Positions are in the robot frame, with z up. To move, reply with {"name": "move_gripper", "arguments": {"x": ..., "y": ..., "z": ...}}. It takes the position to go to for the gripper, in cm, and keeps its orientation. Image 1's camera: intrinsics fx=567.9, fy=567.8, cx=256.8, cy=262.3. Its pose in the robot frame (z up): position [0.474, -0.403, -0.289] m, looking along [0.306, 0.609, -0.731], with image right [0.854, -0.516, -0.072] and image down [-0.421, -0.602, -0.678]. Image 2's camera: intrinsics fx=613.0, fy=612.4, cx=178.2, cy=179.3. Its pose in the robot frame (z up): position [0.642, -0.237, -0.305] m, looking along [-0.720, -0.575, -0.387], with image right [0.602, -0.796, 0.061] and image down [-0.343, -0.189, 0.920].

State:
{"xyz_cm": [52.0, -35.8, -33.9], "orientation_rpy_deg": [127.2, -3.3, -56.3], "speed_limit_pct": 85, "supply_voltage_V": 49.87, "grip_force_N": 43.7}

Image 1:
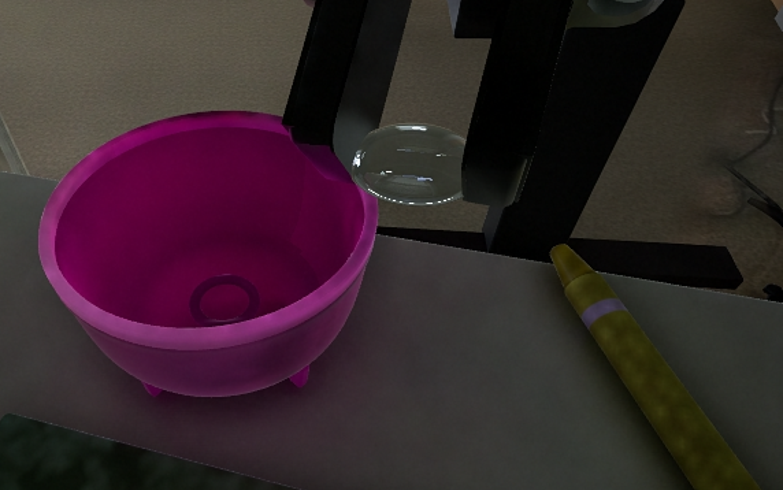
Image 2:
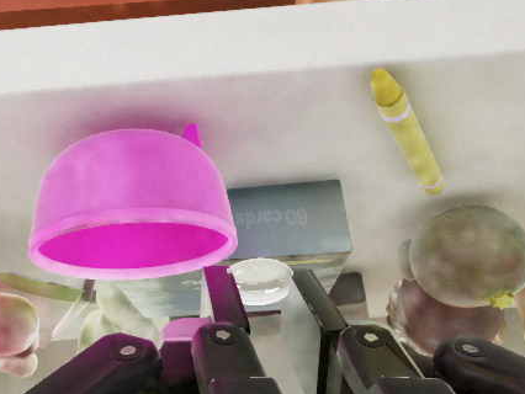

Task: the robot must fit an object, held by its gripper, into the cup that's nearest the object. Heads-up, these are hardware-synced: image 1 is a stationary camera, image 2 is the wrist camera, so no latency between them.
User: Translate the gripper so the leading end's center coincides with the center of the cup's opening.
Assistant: {"name": "move_gripper", "arguments": {"x": 49.6, "y": -33.4, "z": -34.7}}

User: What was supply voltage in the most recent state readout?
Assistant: 49.87 V
